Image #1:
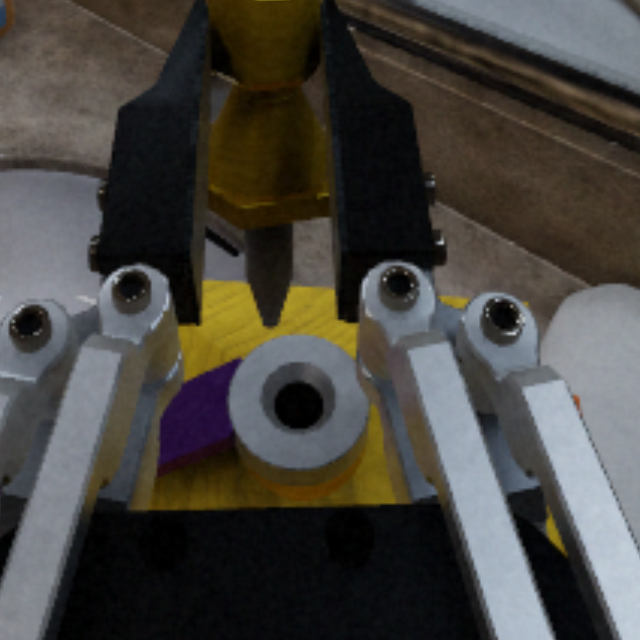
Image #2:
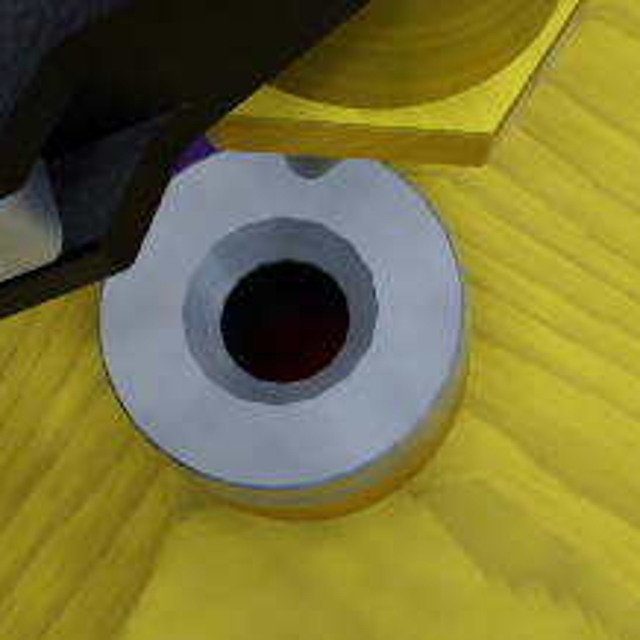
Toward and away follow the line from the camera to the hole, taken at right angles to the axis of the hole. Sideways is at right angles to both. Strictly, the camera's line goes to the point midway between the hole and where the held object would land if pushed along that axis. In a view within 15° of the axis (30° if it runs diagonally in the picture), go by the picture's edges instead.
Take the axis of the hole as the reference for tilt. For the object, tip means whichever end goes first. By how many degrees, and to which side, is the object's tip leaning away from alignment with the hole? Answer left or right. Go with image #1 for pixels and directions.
2 degrees, left

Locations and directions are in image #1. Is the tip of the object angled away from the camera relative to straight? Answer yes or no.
no

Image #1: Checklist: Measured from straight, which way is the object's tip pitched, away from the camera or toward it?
The tip is pitched 13° toward the camera.

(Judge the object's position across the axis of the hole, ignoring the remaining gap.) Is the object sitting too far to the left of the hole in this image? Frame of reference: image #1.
Yes

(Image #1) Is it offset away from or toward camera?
Away
